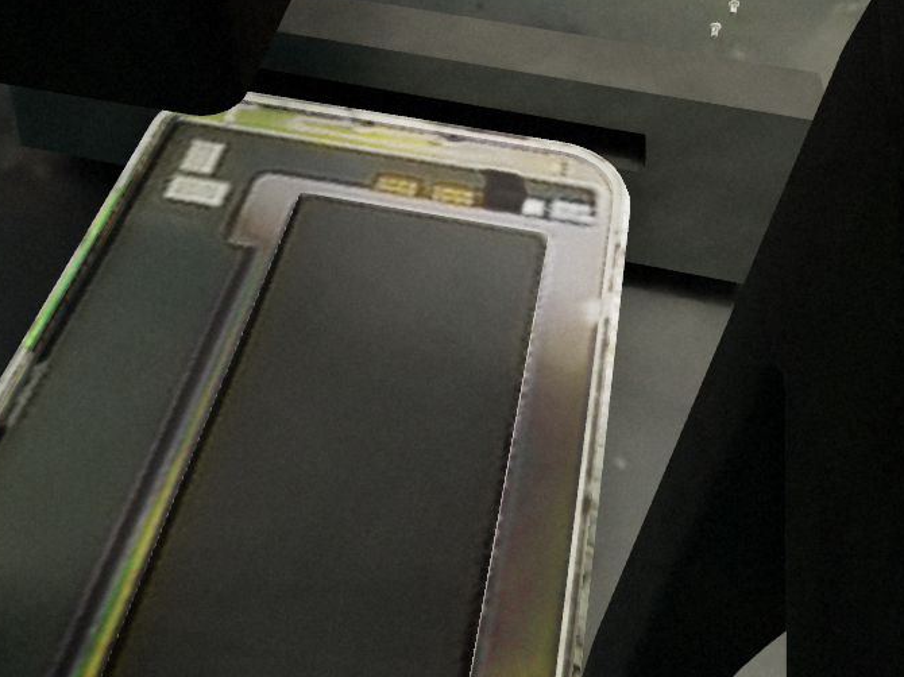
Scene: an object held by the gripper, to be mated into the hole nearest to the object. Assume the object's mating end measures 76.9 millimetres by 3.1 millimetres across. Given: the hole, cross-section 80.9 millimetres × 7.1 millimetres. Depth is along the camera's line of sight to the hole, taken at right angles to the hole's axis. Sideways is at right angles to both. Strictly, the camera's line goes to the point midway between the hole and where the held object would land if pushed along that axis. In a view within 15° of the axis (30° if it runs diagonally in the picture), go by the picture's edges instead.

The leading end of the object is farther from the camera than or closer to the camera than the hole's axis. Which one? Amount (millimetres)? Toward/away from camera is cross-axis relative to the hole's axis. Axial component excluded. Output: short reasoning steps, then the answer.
Leading end at (402, 118), hole at (410, 113)
Gap along the axis ≈ 7.9 mm
Pushed straight in, it lands at (412, 97)
Its miss has a component of 14.9 px closer to the camera
Scale that way ≈ 5.23 px/mm
Offset = 14.9 / 5.23 = 2.8 mm
Answer: closer, 2.8 mm

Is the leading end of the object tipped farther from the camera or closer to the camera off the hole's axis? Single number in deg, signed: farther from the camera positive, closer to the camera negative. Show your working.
Leading end at (402, 118)
50 mm back along its center line: (311, 361)
If it were straight, that would be at (310, 303)
The difference has a component of 58.7 px farther from the camera
At about 5.68 px/mm, that's 58.7 / 5.68 = 10.3 mm
Its back end leans asin(10.3 / 50) = 12° that way, so its leading end points closer to the camera
Answer: -12

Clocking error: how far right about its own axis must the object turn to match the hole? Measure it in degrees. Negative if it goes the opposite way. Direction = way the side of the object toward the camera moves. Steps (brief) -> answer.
Across its leading end, its midline runs from (225, 89) to (589, 149)
Matched to the hole, that would run from (225, 87) to (588, 151)
So it's rolled about 1° left
Answer: 1

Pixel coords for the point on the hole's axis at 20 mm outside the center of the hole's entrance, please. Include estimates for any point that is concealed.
(382, 170)
